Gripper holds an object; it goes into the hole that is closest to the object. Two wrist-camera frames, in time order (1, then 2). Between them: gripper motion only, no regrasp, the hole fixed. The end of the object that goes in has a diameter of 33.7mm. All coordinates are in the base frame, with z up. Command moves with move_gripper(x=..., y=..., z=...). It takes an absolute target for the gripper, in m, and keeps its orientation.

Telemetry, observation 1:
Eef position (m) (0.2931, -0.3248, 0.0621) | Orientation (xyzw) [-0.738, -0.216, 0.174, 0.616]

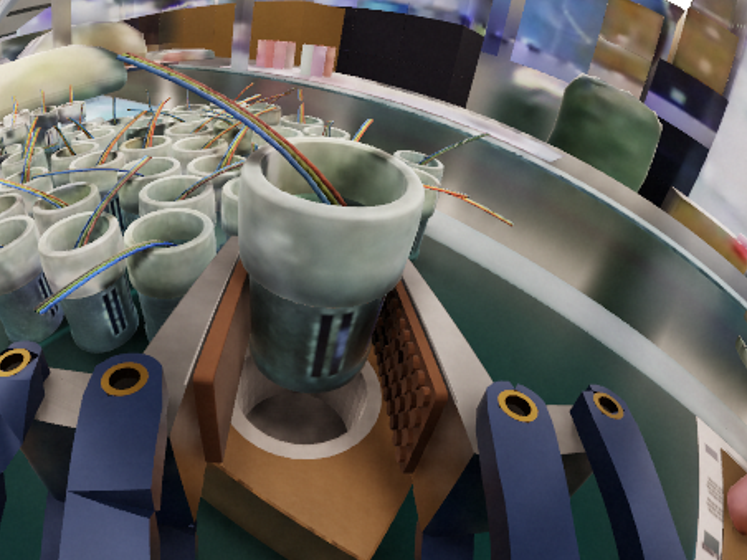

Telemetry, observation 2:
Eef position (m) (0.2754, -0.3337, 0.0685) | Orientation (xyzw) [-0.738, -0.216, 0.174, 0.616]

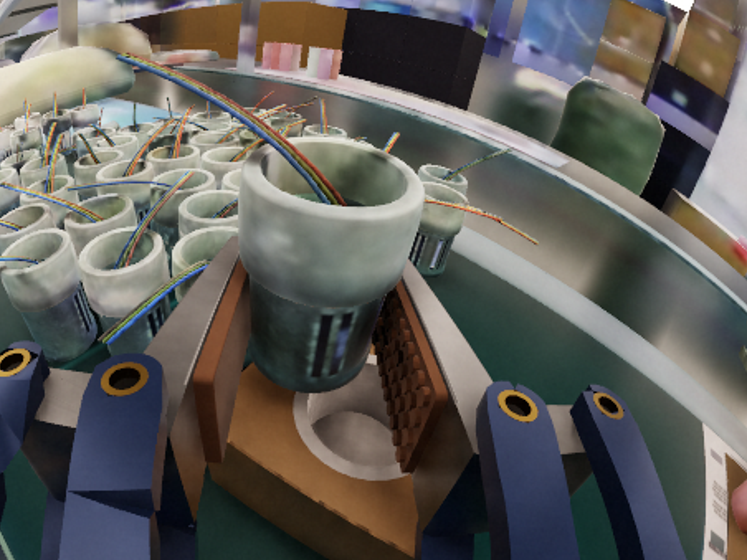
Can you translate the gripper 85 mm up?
move_gripper(x=0.2754, y=-0.3337, z=0.1535)
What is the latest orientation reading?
[-0.738, -0.216, 0.174, 0.616]
